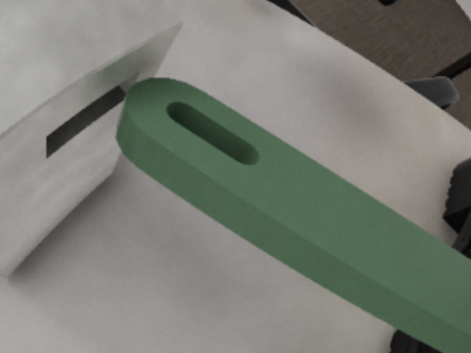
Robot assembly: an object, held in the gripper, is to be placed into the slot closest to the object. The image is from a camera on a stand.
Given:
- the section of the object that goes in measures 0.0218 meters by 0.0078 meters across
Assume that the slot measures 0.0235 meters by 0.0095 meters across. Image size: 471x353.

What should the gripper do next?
Tilt the object's tail end 13° down in the image and 6° farther from the camera, pivoting on its leading end. Twist it 17° counterclockwise, as seen from its tail end. Move the object 7.4 mm down in the image. Then slide it straight in.
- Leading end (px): (130, 99)
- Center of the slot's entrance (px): (92, 113)
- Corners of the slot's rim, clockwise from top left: (46, 135), (140, 70), (129, 96), (45, 160)
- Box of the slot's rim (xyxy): [45, 70, 140, 160]
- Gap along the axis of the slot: 3.5 mm
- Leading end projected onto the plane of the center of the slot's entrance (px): (119, 86)
